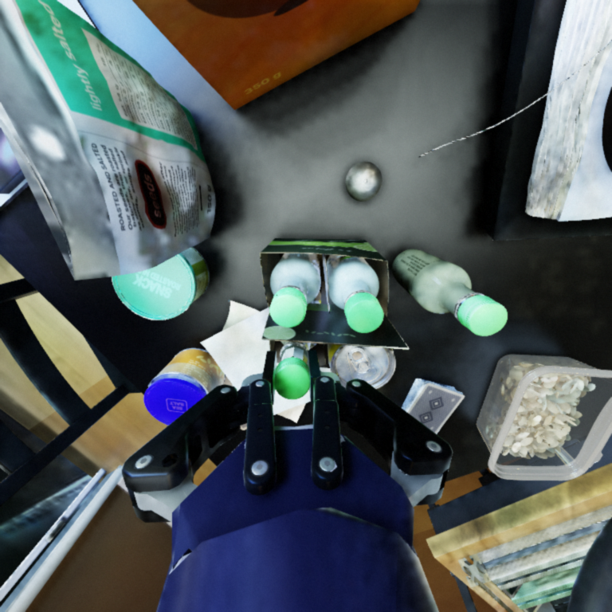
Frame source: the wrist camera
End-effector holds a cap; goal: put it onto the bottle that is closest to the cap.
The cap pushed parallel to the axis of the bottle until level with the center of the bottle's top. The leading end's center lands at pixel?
[293, 367]
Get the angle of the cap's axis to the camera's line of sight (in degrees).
20 degrees
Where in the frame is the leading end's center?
[292, 373]
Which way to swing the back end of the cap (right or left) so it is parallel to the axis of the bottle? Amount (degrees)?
left, 4 degrees
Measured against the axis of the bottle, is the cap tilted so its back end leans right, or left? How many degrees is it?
right, 4 degrees
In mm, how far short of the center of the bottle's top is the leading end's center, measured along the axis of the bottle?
7.6 mm
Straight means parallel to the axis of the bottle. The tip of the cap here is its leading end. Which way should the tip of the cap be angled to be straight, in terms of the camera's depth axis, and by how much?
Toward the camera, 17°
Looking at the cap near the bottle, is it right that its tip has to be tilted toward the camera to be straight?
Yes
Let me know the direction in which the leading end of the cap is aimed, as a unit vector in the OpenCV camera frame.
[-0.06, -0.09, 0.99]
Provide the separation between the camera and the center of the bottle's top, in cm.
20.2 cm
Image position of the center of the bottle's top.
[293, 367]
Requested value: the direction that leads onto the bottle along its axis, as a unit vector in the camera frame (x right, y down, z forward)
[0.05, -0.36, 0.93]
